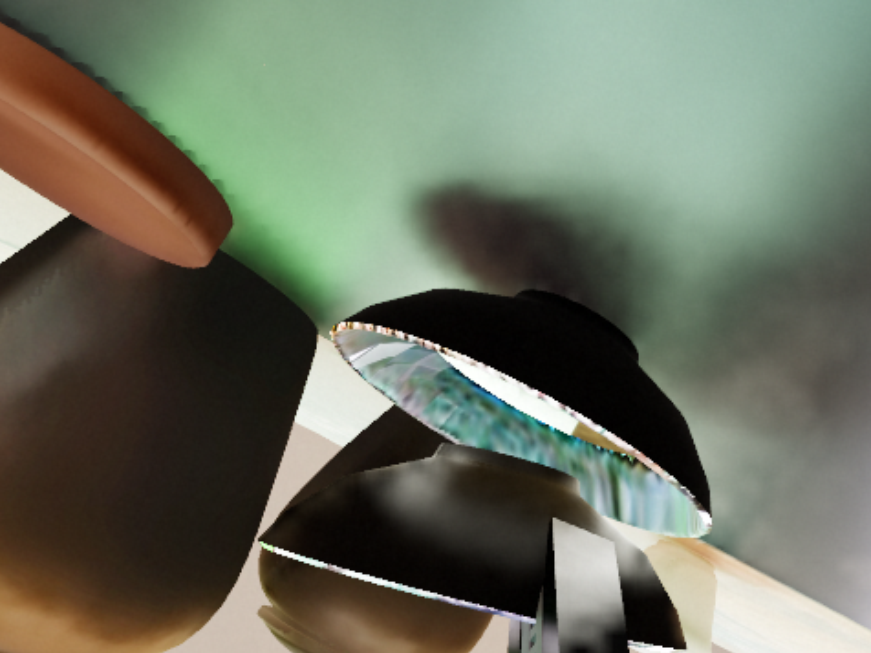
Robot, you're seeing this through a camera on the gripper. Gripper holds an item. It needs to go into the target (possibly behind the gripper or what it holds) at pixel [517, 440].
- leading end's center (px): (509, 463)
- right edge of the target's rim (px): (692, 533)
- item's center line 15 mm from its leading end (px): (490, 536)
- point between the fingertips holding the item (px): (562, 563)
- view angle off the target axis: 79°
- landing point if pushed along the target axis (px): (520, 442)
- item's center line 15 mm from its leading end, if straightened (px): (474, 529)
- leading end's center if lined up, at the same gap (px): (506, 461)

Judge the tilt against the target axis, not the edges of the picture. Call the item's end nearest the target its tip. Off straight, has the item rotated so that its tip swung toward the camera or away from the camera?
Toward the camera

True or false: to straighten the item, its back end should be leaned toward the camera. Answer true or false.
true

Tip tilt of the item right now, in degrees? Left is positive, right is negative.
+13°

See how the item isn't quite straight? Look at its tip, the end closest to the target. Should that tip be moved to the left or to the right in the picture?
Right

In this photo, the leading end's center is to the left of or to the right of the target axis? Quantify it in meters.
right, 0.001 m
